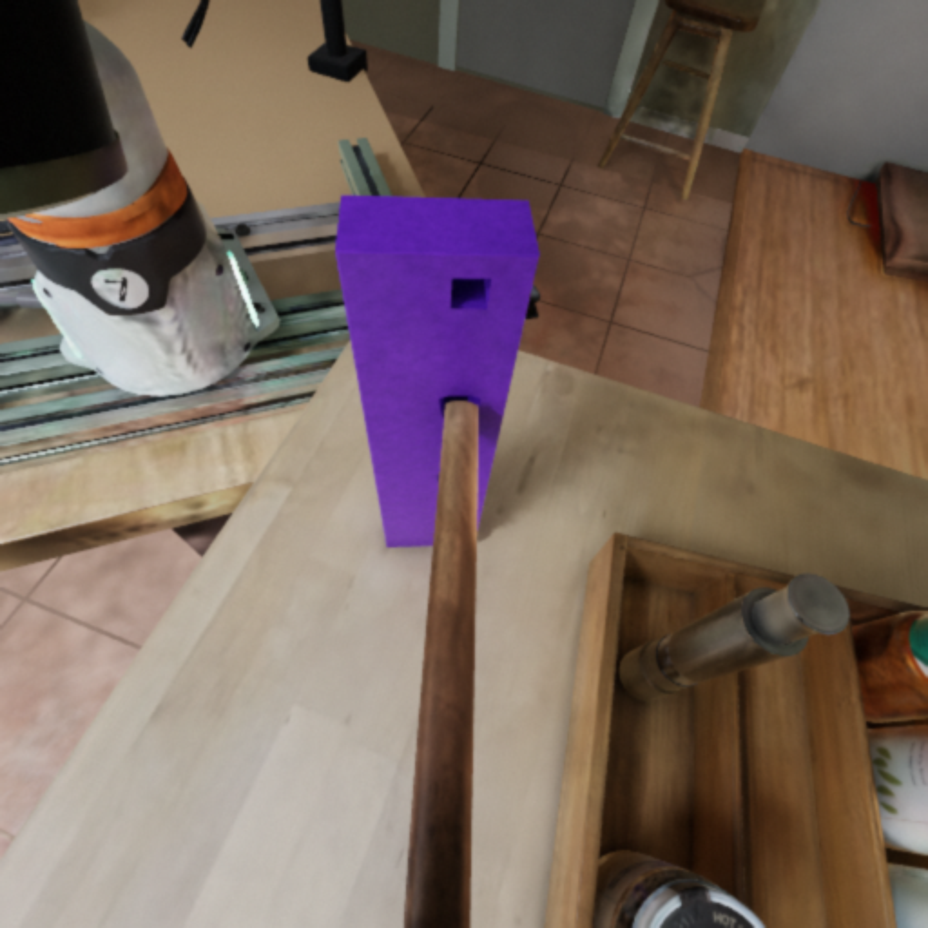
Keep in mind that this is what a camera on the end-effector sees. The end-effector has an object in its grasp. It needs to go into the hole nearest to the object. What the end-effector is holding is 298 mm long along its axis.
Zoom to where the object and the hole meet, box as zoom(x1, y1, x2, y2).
zoom(380, 360, 570, 550)
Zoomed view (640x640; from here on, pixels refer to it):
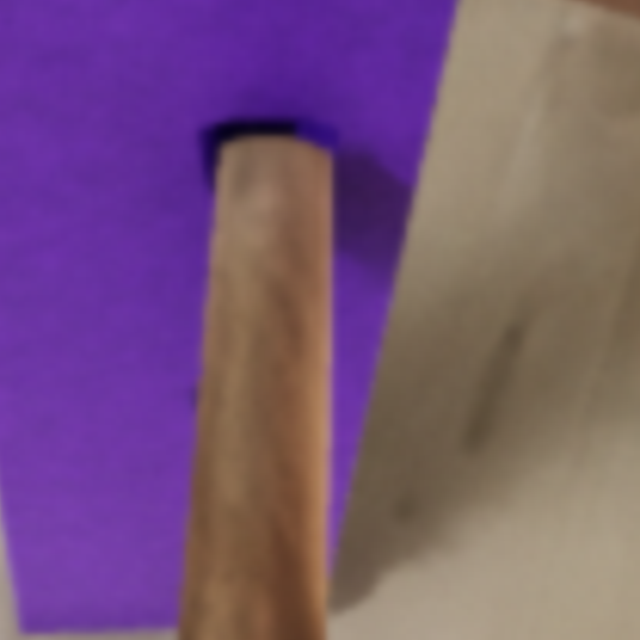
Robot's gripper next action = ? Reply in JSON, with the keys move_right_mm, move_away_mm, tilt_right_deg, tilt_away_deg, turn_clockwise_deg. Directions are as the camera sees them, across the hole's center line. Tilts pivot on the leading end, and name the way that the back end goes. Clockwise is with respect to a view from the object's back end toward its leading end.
{"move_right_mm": -0.6, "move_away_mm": 2.5, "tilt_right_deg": 5, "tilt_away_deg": 0, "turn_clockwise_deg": 0}
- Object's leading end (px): (273, 168)
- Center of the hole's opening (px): (267, 160)
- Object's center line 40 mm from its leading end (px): (258, 472)
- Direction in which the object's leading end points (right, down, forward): [0.04, -0.86, 0.51]
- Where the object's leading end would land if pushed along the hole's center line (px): (271, 147)
